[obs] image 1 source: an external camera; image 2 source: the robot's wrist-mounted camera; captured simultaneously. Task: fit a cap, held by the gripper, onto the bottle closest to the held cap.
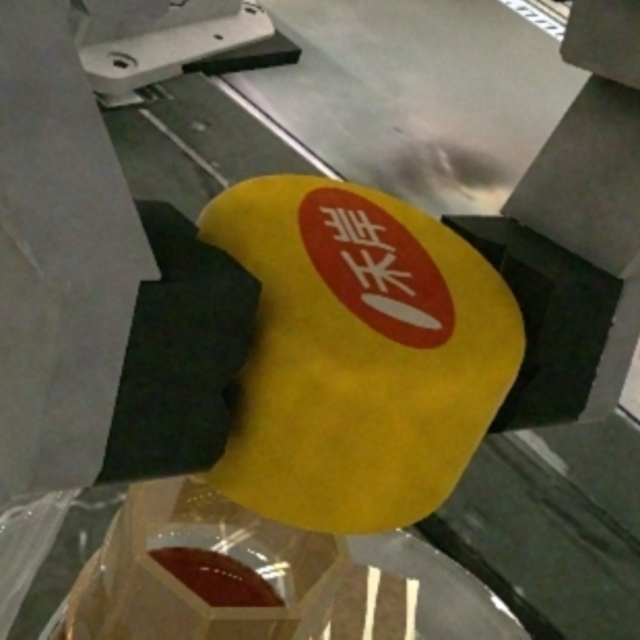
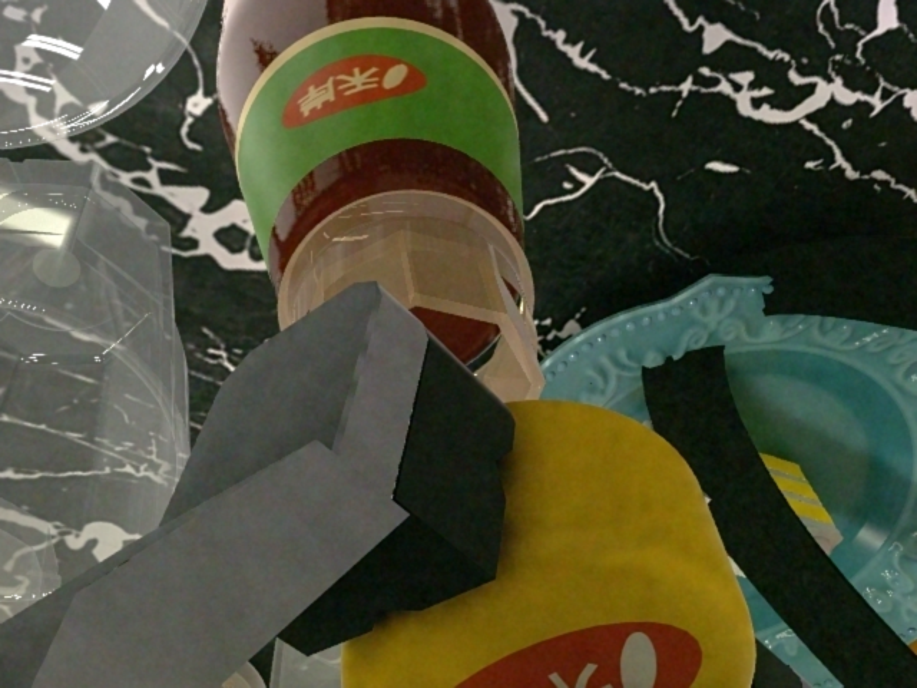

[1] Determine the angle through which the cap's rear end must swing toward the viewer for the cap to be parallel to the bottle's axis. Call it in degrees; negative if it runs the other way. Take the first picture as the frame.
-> +4

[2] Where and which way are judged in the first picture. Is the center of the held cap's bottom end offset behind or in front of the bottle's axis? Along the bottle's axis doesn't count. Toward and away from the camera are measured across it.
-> In front

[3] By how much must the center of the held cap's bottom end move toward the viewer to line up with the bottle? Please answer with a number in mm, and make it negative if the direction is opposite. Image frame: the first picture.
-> -6
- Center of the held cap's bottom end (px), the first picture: [307, 405]
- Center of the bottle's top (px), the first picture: [242, 522]
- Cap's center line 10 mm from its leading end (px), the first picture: [346, 323]
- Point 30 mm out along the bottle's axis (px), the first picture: [327, 319]
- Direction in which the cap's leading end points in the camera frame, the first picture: [-0.39, 0.82, 0.41]
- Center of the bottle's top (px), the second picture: [424, 398]
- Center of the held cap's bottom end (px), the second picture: [526, 545]
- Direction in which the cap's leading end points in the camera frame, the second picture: [-0.06, -0.53, 0.85]
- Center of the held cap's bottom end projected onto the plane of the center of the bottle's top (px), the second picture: [482, 382]
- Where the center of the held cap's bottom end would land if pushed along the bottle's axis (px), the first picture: [236, 570]
